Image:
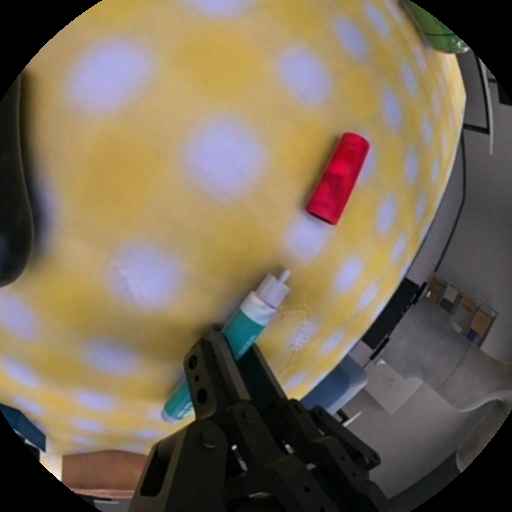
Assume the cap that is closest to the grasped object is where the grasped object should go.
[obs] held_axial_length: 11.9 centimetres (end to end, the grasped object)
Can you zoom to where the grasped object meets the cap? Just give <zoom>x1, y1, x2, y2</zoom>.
<zoom>170, 160, 380, 370</zoom>
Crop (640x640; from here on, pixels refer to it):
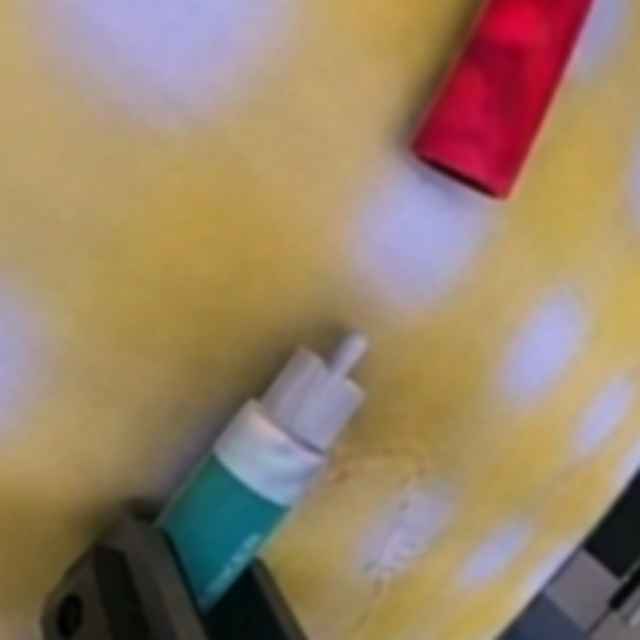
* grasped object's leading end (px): [362, 331]
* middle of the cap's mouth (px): [457, 175]
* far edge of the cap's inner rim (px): [454, 179]
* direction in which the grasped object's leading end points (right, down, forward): [0.59, -0.81, -0.01]
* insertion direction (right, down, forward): [0.43, -0.88, -0.21]
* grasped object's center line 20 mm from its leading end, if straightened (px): [302, 440]
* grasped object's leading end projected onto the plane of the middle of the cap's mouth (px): [446, 169]

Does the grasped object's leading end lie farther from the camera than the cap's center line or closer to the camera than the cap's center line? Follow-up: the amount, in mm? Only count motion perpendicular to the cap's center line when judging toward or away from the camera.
Can't tell exactly from this view: probably between 11 mm closer and 8 mm farther. A closer look or another angle would help.

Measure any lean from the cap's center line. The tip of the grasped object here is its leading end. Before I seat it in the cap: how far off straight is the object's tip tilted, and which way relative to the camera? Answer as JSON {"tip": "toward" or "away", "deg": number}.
{"tip": "away", "deg": 13}
